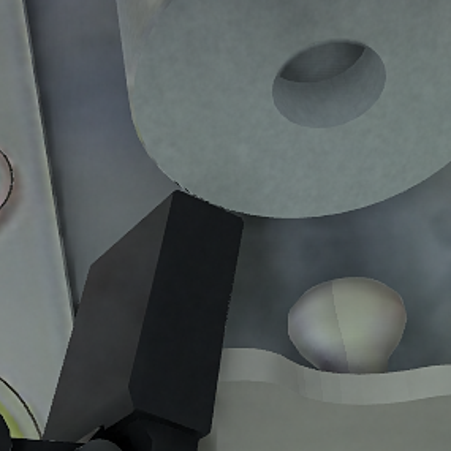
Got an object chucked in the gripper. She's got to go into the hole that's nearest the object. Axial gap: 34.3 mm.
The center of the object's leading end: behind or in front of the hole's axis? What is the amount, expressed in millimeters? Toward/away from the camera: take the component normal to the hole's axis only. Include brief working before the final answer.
Leading end at (342, 290), hole at (329, 85)
Gap along the axis ≈ 34.3 mm
Pushed straight in, it lands at (284, 81)
Its miss has a component of 16.0 px toward the viewer
Scale that way ≈ 5.73 px/mm
Offset = 16.0 / 5.73 = 2.8 mm
Answer: 2.8 mm in front
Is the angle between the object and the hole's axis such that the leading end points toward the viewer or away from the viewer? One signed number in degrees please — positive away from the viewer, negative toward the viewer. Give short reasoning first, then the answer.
Leading end at (342, 290)
10 mm back along its center line: (355, 378)
If it were straight, that would be at (364, 367)
The difference has a component of 10.5 px away from the viewer
At about 5.49 px/mm, that's 10.5 / 5.49 = 1.9 mm
Its tail end leans asin(1.9 / 10) = 11° that way, so its leading end points toward the viewer
Answer: -11
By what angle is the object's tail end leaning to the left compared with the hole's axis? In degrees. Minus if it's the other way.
7
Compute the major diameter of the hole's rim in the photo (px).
117
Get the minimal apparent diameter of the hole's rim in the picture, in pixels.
85
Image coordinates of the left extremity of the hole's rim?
(273, 102)
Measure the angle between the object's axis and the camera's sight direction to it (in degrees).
64
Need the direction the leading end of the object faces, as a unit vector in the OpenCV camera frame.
[-0.13, -0.82, 0.55]
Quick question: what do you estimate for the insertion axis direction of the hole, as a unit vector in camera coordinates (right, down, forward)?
[-0.22, -0.68, 0.70]
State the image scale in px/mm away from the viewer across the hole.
5.6
